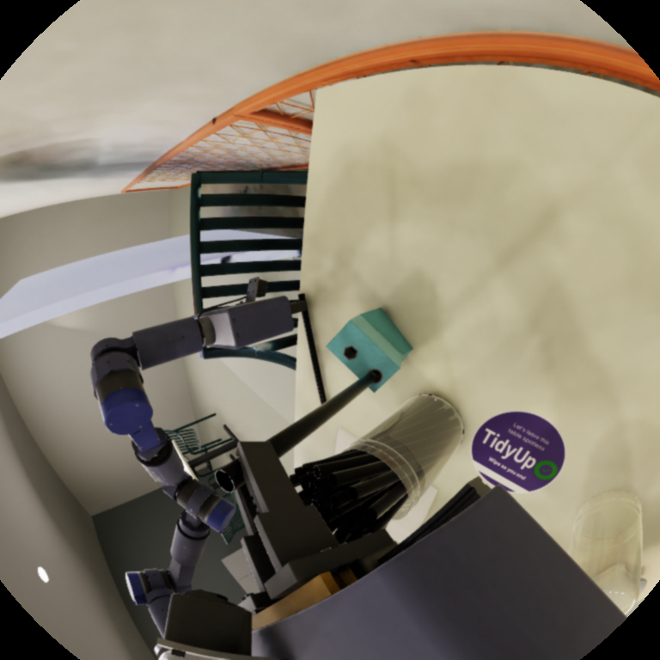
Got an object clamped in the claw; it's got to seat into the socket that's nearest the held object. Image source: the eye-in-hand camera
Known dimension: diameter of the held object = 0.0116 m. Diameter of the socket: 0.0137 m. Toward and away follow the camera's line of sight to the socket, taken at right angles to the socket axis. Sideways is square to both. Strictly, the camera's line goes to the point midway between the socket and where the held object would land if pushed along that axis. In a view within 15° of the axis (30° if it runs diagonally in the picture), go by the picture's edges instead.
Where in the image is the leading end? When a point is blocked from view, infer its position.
(369, 378)
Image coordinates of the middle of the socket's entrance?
(374, 376)
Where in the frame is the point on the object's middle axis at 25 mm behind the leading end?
(361, 385)
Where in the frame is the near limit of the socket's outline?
(377, 370)
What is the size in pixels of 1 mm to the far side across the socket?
0.9
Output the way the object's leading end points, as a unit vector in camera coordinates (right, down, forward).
[0.43, -0.08, 0.90]
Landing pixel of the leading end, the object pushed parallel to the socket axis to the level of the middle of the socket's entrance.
(369, 377)
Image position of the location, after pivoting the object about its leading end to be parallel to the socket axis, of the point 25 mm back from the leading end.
(365, 387)
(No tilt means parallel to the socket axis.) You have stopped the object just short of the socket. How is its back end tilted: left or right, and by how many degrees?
Left, 10°
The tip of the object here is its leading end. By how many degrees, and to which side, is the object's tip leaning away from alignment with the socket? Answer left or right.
10 degrees, right
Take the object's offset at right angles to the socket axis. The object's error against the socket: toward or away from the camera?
Away
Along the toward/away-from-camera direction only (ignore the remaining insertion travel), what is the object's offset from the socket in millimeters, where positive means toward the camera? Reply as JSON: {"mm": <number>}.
{"mm": -4}
